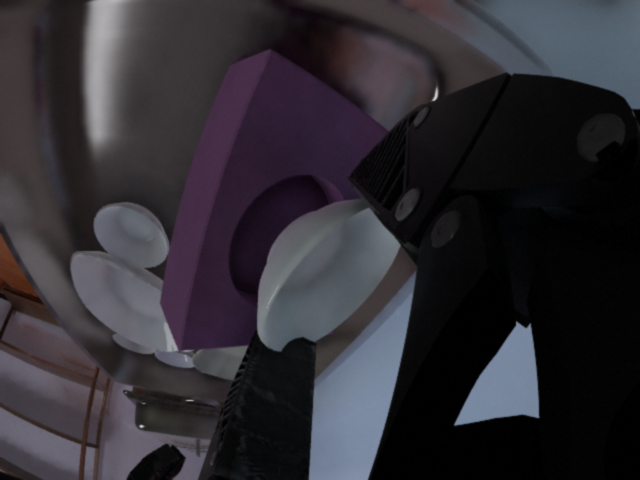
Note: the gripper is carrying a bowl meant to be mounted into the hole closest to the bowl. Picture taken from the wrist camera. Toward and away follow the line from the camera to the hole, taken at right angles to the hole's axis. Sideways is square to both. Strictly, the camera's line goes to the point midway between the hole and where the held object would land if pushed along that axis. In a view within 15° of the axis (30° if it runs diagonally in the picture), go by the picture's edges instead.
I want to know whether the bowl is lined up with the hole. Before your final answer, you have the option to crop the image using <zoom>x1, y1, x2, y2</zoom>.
<zoom>140, 120, 380, 360</zoom>
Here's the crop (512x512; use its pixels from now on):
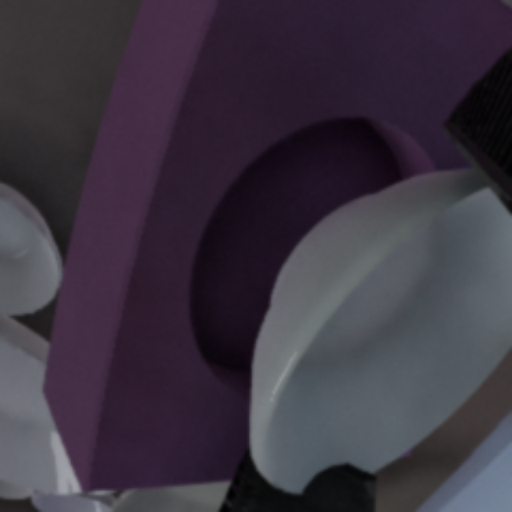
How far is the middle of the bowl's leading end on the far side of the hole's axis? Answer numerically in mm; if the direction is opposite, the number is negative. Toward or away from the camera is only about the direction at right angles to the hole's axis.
-2.7
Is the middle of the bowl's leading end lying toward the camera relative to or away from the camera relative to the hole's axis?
Toward
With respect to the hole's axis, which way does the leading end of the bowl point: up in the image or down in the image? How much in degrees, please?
8.8° up
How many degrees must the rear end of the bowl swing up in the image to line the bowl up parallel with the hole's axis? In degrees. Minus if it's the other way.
8.8
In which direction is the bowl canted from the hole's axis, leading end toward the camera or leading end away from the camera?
Toward
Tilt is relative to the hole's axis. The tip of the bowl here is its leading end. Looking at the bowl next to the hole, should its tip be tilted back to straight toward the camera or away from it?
Its tip should be tilted back away from the camera.
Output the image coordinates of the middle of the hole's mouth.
(335, 272)
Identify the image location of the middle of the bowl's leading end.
(348, 273)
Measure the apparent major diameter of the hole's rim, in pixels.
311
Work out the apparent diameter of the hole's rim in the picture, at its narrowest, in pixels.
229
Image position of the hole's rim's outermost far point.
(415, 323)
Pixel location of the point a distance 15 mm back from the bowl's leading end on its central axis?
(400, 322)
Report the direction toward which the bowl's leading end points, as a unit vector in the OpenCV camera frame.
[-0.65, -0.56, 0.51]
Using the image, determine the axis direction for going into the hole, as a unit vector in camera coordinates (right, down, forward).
[-0.63, -0.36, 0.68]
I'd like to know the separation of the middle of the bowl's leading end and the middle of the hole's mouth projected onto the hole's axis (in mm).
6.0
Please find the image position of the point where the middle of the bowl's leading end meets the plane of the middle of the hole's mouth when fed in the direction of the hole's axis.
(330, 261)
